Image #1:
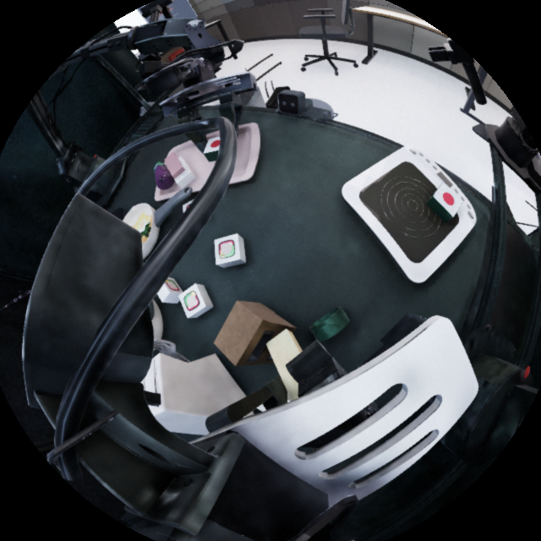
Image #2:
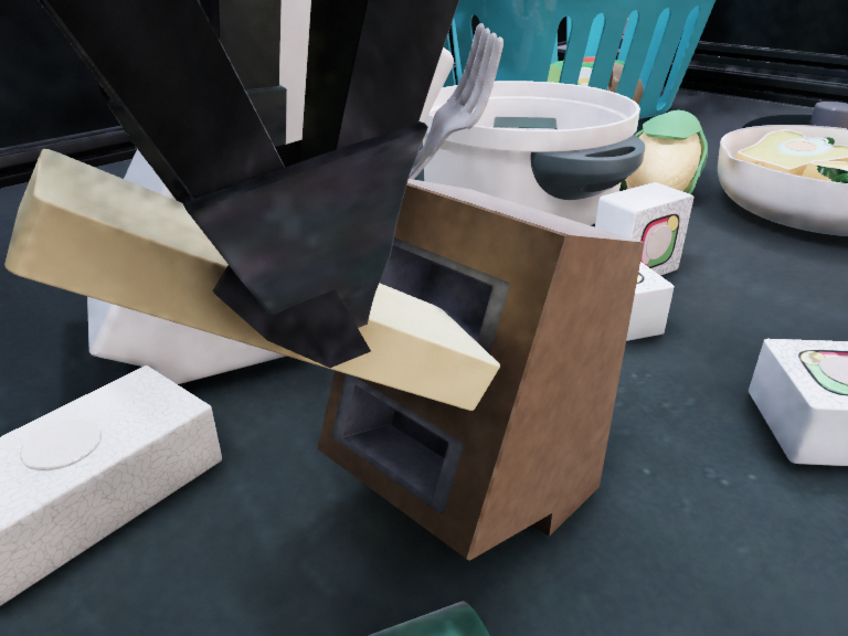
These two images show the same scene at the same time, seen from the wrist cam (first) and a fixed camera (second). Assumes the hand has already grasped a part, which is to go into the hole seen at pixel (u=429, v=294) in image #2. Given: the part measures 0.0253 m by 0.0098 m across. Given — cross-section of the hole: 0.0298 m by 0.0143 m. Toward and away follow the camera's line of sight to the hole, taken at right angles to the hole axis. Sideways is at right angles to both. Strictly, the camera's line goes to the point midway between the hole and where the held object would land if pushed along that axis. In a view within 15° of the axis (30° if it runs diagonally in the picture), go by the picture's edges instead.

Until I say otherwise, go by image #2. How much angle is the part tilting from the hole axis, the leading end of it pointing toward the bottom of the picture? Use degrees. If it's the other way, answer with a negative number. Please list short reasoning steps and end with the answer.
Leading end at (457, 356)
50 mm back along its center line: (211, 268)
If it were straight, that would be at (235, 393)
The difference has a component of 127.3 px toward the top of the picture
At about 7.01 px/mm, that's 127.3 / 7.01 = 18.2 mm
Its back end leans asin(18.2 / 50) = 21° that way, so its leading end points toward the bottom of the picture
So: 21
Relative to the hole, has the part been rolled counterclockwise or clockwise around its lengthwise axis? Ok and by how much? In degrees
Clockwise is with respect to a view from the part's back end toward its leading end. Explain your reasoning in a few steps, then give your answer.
Across its leading end, its midline runs from (445, 377) to (470, 335)
Matched to the hole, that would run from (447, 379) to (468, 334)
So it's rolled about 8° clockwise
So: Clockwise, 8°
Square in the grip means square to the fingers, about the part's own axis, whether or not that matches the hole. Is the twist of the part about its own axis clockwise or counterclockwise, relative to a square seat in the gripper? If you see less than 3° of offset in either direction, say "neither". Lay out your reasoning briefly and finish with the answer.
Across its leading end, its midline runs from (445, 377) to (470, 335)
Square in the fingers, that would run from (445, 377) to (470, 335)
So it's rolled about 0°
So: neither
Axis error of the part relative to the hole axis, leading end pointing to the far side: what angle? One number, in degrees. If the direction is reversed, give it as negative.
-12
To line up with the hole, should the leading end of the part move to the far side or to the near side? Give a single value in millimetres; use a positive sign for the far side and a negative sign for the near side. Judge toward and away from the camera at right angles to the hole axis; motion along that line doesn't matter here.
12.0
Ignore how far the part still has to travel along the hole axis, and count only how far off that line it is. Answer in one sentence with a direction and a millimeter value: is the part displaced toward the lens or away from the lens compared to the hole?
It is displaced 12.0 mm toward the lens.
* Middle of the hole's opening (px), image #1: (260, 346)
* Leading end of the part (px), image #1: (278, 337)
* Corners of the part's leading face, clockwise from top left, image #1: (265, 343), (286, 328), (291, 331), (271, 346)
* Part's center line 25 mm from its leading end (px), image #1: (289, 358)
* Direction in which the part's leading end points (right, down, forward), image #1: [-0.34, -0.54, 0.77]
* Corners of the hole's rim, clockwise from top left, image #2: (388, 243), (493, 285), (474, 351), (374, 302)
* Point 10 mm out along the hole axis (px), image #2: (398, 296)
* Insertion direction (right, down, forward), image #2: [0.64, -0.05, 0.77]
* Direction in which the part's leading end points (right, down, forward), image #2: [0.77, 0.30, 0.57]
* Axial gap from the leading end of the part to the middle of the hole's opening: 7.8 mm
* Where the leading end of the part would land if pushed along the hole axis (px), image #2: (480, 353)
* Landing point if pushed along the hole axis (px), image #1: (272, 333)
